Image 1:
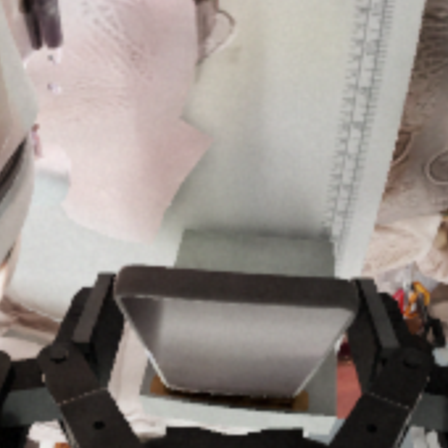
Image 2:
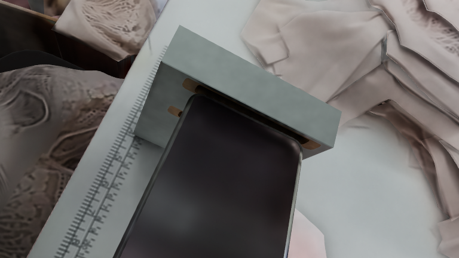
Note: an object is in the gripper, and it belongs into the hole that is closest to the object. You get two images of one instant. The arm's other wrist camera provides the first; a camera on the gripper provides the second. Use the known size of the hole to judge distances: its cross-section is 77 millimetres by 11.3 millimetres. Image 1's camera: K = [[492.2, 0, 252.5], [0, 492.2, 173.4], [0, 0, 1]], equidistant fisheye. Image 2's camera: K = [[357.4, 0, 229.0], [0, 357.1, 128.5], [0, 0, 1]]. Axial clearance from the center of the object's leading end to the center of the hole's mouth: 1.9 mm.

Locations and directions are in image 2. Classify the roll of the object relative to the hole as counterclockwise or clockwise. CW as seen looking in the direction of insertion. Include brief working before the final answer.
Across its leading end, its midline runs from (196, 95) to (296, 144)
Matched to the hole, that would run from (198, 93) to (294, 145)
So it's rolled about 3° counterclockwise
Final answer: Counterclockwise

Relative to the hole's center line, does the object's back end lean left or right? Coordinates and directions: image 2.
Right

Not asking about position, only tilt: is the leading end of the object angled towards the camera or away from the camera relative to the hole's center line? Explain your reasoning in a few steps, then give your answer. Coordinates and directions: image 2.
If it were straight, the object would be seen about 64° from end-on
It's seen about 47° from end-on
Its back end leans 64 - 47 = 17° towards the camera, so its leading end points away from the camera
Final answer: Away

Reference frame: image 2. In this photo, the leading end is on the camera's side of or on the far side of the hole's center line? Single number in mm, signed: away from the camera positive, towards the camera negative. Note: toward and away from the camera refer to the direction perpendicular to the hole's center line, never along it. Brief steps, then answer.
Image 2: leading end at (247, 120), hole at (252, 116)
Image 1: leading end at (231, 386), hole at (229, 393)
Let g be the gap along the axis, d the offset away from image 2's camera, and s the offset to the right in image 2
s ≈ -2.0 mm
In image 2 it looks 3.3 mm out along the axis: 0.89 g + 0.45 d = 3.3
In image 1 it looks 4.3 mm out along the axis: 0.45 g + 0.88 d - 0.13 s = 4.3
Solving: g = 1.9 mm, d = 3.6 mm
Final answer: 3.6
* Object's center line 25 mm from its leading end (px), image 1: (232, 377)
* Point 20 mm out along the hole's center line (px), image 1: (229, 377)
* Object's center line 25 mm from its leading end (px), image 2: (238, 151)
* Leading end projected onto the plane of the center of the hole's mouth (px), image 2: (248, 117)
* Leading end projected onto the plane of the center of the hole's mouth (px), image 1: (231, 387)

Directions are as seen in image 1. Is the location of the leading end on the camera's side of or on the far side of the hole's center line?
Far side

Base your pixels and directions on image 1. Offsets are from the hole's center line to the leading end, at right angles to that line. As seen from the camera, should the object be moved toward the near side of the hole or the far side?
near
